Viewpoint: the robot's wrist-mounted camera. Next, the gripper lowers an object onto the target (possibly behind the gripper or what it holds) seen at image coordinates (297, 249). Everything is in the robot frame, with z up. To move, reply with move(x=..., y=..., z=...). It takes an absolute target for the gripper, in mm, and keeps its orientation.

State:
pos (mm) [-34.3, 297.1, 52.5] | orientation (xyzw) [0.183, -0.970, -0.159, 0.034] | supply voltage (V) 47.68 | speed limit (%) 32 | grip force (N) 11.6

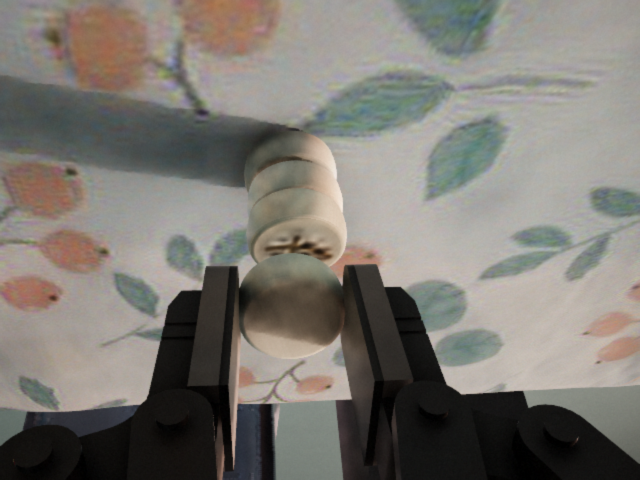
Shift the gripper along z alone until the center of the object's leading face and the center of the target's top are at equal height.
move(x=-34.3, y=297.1, z=41.1)
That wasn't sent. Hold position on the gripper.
move(x=-34.3, y=297.1, z=52.5)
